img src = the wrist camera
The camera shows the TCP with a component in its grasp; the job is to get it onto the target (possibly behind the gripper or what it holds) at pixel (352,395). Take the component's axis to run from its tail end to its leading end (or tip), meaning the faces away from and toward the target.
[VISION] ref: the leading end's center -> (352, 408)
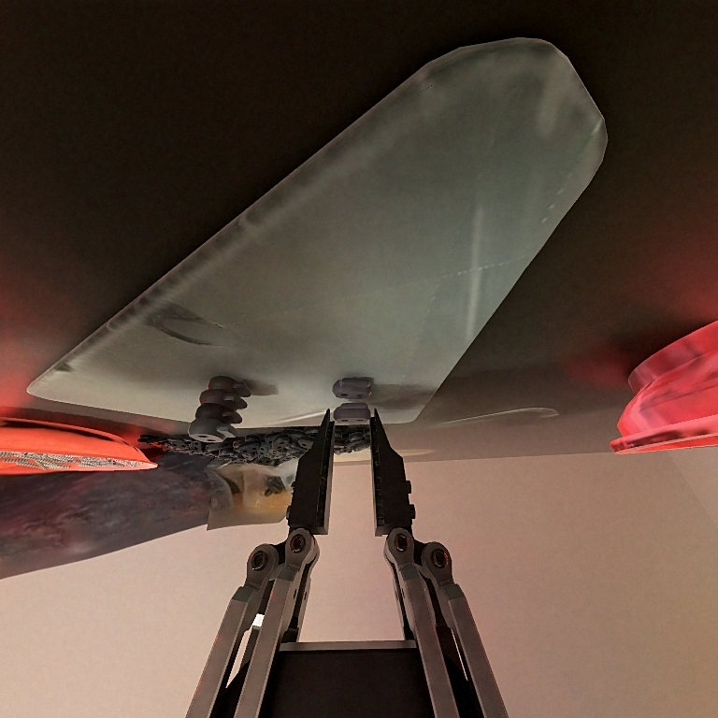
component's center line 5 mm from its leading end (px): (352, 416)
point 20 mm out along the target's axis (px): (352, 431)
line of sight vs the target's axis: 69 deg
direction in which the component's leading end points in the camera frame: [-0.01, -0.88, 0.47]
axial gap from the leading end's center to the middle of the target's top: 3 mm
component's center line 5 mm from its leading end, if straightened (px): (352, 416)
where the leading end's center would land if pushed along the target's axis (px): (351, 403)
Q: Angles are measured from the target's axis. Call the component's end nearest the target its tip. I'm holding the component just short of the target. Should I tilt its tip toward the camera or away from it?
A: Away from the camera.
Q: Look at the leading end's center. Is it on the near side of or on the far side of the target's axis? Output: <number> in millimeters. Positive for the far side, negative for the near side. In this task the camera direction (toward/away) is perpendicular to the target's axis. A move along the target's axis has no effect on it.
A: 14
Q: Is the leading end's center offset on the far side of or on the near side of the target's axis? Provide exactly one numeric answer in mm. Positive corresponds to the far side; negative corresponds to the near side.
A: 14
